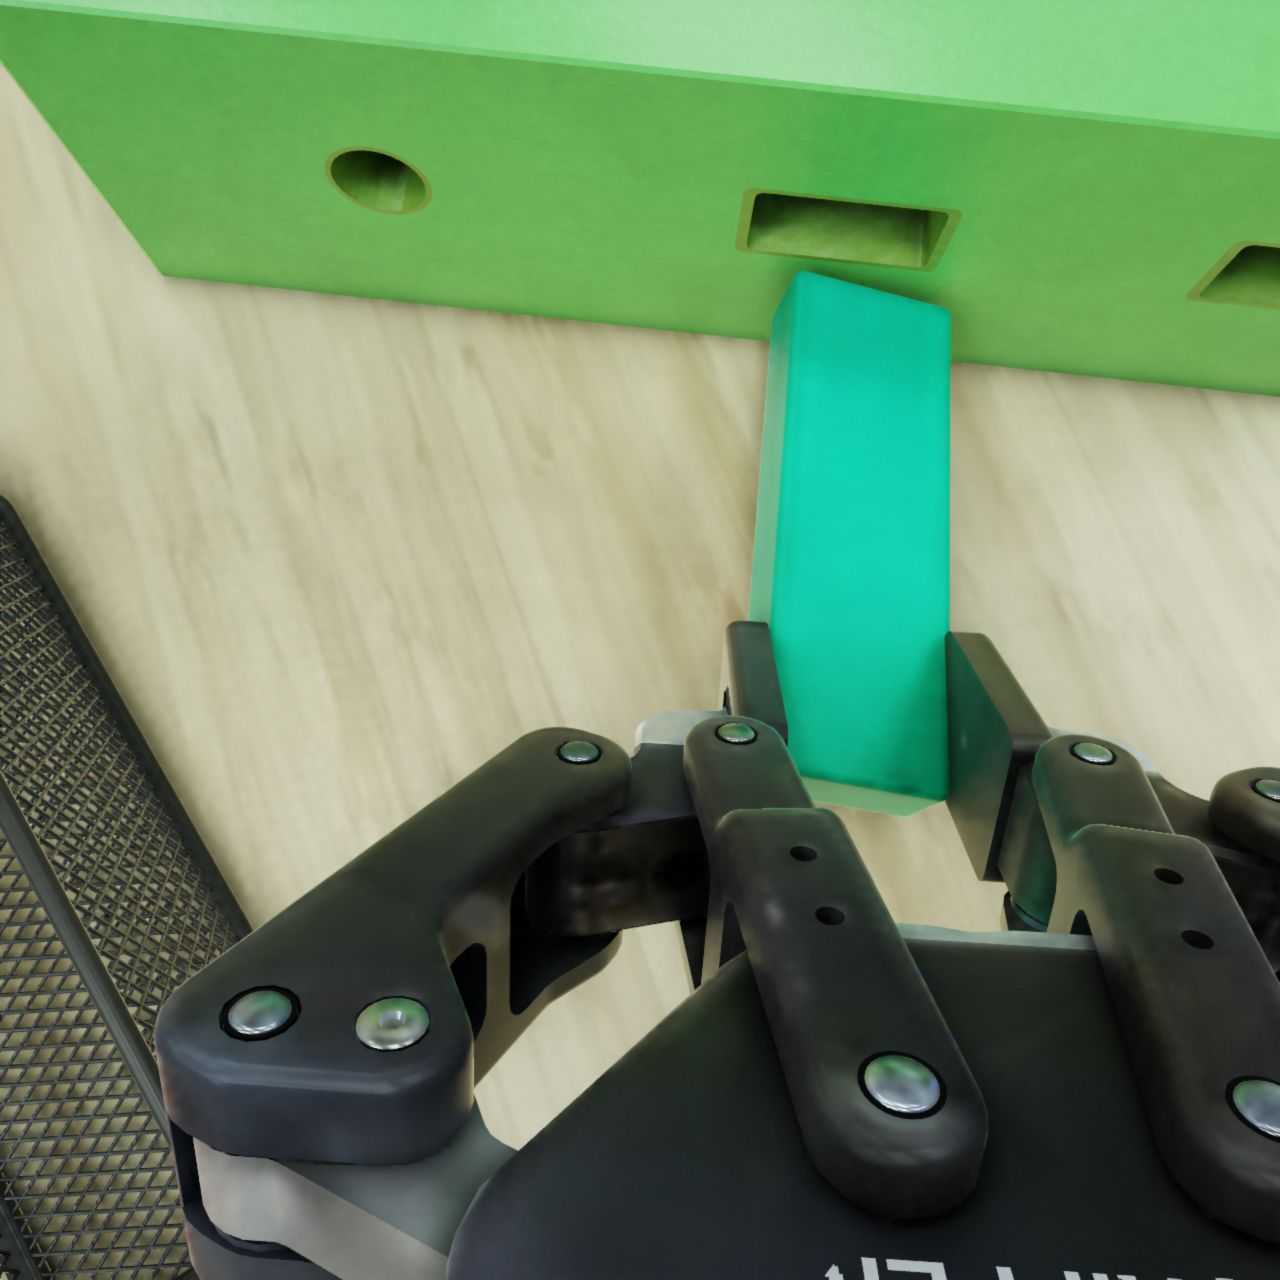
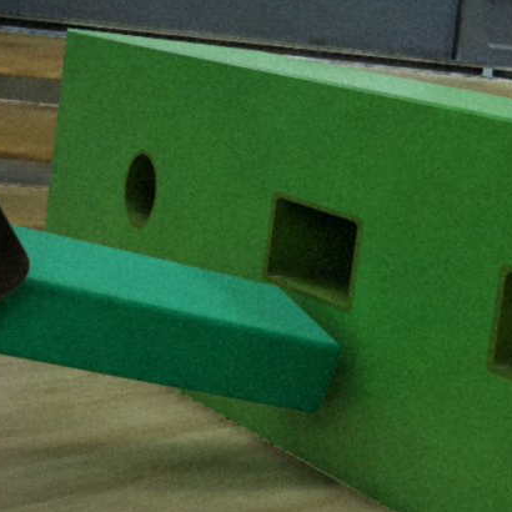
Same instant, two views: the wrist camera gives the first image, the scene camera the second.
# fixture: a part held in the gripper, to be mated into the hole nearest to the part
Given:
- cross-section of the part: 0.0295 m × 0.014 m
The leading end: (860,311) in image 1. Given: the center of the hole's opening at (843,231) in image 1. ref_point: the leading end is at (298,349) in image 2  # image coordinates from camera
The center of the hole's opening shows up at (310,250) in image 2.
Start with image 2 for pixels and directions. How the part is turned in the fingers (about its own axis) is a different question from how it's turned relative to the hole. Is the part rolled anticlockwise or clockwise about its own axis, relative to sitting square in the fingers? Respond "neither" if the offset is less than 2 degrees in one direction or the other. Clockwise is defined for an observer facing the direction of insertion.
Clockwise

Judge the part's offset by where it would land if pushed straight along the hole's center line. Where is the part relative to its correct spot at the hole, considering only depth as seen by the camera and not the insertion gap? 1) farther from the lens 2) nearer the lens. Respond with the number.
2

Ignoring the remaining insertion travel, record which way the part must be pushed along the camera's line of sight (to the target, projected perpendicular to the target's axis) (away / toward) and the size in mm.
Away, 3.4 mm

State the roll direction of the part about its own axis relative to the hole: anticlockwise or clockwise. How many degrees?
12 degrees clockwise

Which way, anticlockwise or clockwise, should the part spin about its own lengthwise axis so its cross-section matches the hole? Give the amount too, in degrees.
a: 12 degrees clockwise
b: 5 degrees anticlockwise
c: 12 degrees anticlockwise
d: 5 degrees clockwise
c

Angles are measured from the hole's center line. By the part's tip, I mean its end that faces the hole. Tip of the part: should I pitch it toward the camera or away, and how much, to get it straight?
Toward, 2°

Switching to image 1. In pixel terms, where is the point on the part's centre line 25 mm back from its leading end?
(855,427)

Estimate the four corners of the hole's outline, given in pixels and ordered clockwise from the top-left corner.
(756,192), (951,212), (924,268), (745,249)

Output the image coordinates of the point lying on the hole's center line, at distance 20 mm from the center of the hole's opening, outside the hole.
(835,340)

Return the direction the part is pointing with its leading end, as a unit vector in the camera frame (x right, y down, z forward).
[0.11, -0.92, 0.38]

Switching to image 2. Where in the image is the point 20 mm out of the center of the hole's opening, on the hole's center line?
(216,245)

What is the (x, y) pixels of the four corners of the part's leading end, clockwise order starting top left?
(279,285), (346,348), (318,418), (253,350)

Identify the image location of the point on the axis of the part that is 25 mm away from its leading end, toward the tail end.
(181,324)

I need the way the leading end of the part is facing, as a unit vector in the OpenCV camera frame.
[0.82, 0.21, 0.54]

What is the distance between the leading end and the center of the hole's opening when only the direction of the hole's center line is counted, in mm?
3.6

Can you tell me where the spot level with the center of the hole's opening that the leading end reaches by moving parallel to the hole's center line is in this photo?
(315,350)

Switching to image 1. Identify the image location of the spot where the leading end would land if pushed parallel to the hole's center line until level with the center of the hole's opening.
(861,293)

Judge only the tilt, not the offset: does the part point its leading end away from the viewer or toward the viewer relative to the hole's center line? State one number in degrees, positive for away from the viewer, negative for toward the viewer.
+9

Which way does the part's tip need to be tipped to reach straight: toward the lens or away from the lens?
Toward the lens, by 9°.
